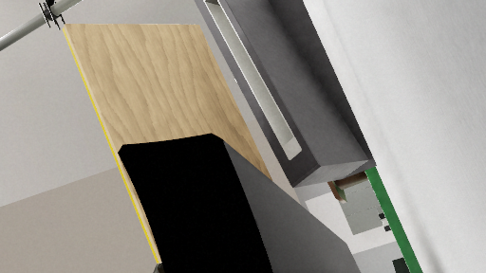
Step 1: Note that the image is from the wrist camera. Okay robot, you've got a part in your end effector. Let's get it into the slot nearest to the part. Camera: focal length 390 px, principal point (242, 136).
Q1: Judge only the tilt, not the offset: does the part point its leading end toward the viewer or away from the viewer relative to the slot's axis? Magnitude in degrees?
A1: 4° away
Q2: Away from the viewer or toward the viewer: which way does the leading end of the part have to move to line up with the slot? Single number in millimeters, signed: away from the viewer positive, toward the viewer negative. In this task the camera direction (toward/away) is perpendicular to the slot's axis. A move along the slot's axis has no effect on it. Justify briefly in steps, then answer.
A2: Leading end at (237, 110), slot at (244, 61)
Gap along the axis ≈ 8.5 mm
Pushed straight in, it lands at (253, 111)
Its miss has a component of 13.9 px toward the viewer
Scale that way ≈ 1.82 px/mm
Offset = 13.9 / 1.82 = 7.6 mm
Final answer: 7.6
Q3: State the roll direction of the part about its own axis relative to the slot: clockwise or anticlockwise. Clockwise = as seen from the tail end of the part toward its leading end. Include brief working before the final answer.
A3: Across its leading end, its midline runs from (197, 26) to (280, 202)
Matched to the slot, that would run from (189, 38) to (292, 194)
So it's rolled about 11° clockwise
Final answer: Clockwise
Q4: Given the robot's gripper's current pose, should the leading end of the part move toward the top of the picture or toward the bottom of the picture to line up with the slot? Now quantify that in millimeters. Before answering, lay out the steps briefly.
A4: Leading end at (237, 110), slot at (244, 61)
Gap along the axis ≈ 8.5 mm
Pushed straight in, it lands at (253, 111)
Its miss has a component of 48.7 px toward the bottom of the picture
Scale that way ≈ 2.65 px/mm
Offset = 48.7 / 2.65 = 18.4 mm
Final answer: 18.4 mm up
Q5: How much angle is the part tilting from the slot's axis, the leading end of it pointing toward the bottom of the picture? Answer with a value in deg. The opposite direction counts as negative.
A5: -10
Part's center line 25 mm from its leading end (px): (181, 122)
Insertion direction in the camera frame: [0.73, -0.02, 0.69]
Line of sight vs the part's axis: 46°
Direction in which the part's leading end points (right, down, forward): [0.69, -0.20, 0.70]
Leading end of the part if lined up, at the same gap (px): (227, 58)
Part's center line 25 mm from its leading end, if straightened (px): (178, 109)
